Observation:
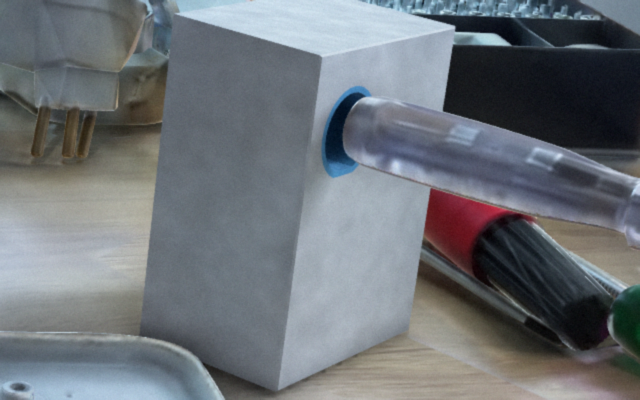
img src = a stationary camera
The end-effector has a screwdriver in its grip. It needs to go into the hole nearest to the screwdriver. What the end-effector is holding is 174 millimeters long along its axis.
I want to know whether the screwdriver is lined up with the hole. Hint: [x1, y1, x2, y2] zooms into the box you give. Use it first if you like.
[240, 0, 600, 360]
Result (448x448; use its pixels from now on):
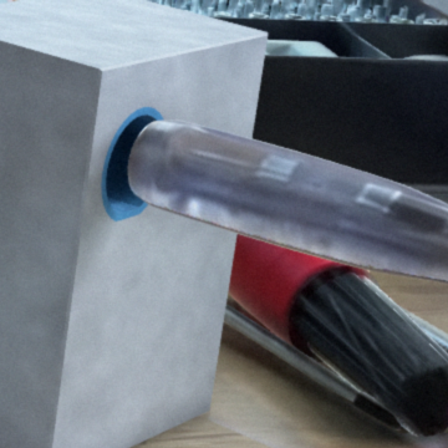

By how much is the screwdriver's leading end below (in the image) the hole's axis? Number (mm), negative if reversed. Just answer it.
-1.9

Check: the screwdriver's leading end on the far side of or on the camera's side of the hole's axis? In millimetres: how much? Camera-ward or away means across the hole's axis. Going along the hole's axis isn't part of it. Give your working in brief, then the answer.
Leading end at [143, 157], hole at [135, 165]
Gap along the axis ≈ 3.5 mm
Pushed straight in, it lands at [128, 152]
Its miss has a component of 10.1 px towards the camera
Scale that way ≈ 2.66 px/mm
Offset = 10.1 / 2.66 = 3.8 mm
Answer: Camera's side, 3.8 mm

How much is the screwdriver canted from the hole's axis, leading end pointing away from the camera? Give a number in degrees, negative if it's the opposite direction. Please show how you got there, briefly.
If it were straight, the screwdriver would be seen about 60° from end-on
It's seen about 59° from end-on
Its tail end leans 60 - 59 = 1° towards the camera, so its leading end points away from the camera
Answer: 1
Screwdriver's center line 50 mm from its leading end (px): [378, 226]
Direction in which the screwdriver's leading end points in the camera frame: [-0.81, -0.26, 0.52]
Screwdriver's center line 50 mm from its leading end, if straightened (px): [379, 228]
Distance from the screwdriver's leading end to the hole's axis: 4.3 mm
